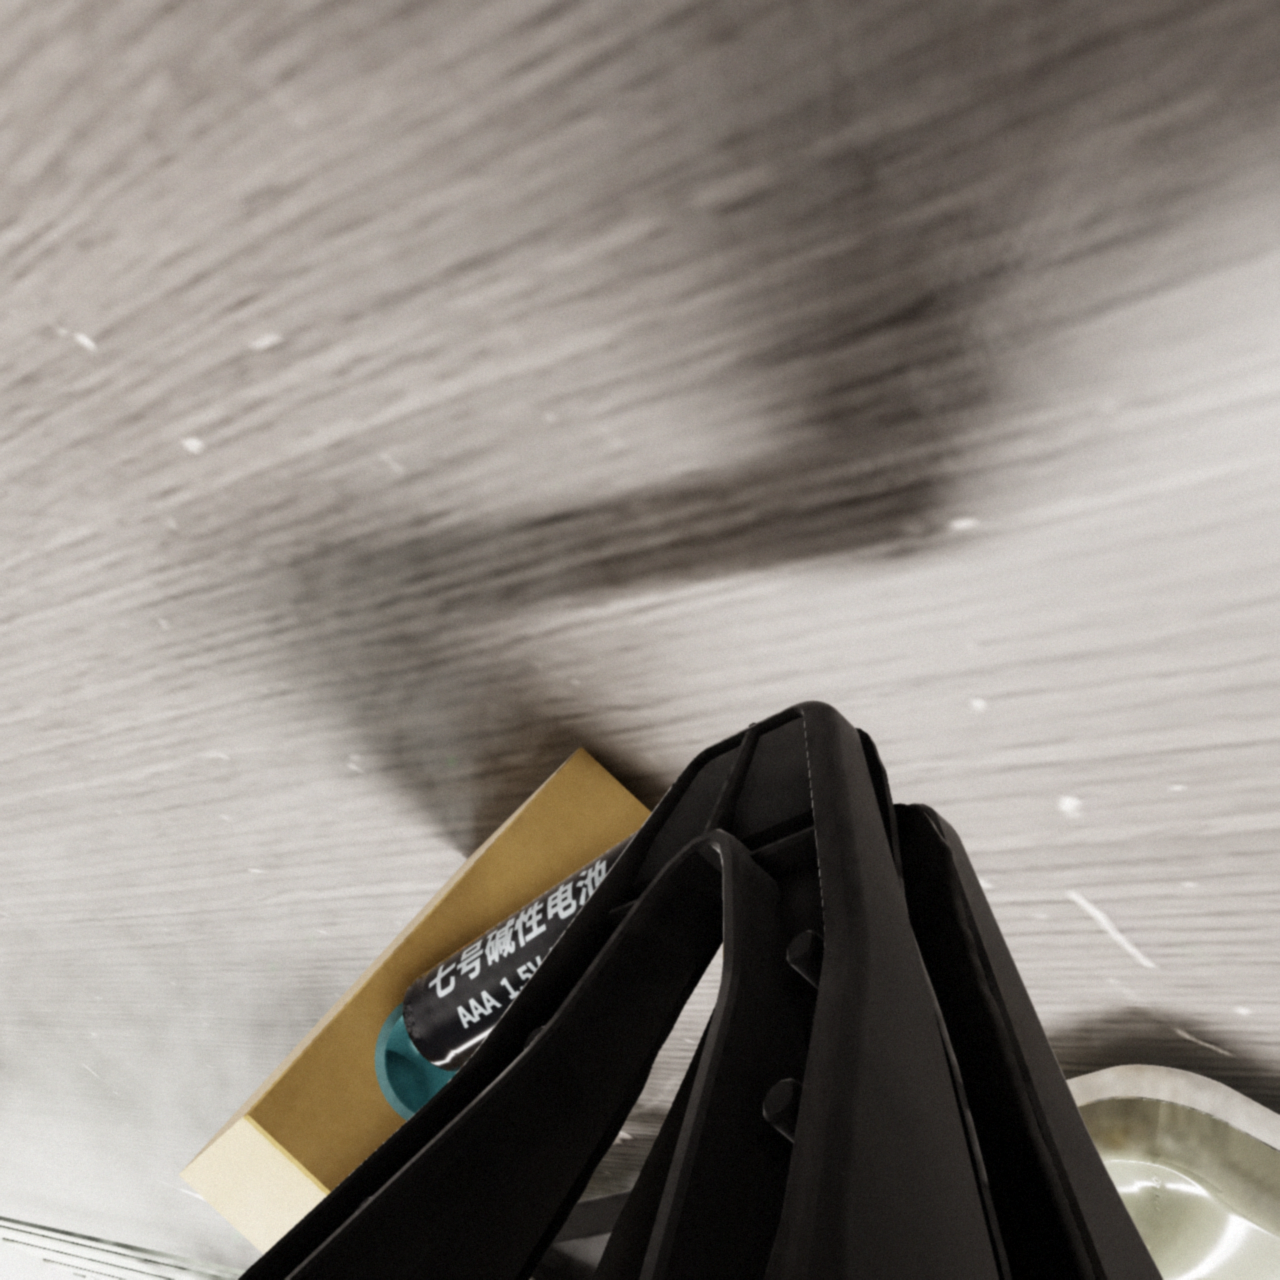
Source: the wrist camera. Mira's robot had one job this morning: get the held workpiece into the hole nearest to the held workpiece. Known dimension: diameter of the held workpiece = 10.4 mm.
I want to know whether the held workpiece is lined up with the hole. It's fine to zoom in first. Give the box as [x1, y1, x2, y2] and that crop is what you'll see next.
[270, 860, 610, 1200]
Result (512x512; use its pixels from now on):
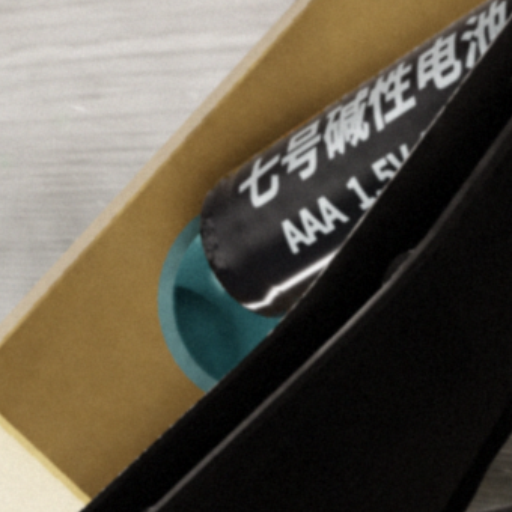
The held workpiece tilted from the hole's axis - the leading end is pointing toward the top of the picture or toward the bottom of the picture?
Down
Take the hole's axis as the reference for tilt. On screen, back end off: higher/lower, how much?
Higher, 15°
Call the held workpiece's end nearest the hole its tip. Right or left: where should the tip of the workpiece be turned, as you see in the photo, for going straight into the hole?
right
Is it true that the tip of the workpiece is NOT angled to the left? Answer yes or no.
no
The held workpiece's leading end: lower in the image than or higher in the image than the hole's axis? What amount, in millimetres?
Higher, 2.6 mm
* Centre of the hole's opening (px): (261, 299)
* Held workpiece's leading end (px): (253, 249)
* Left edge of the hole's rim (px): (172, 292)
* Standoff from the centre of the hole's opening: 3.1 mm
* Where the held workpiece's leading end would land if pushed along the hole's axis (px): (240, 258)
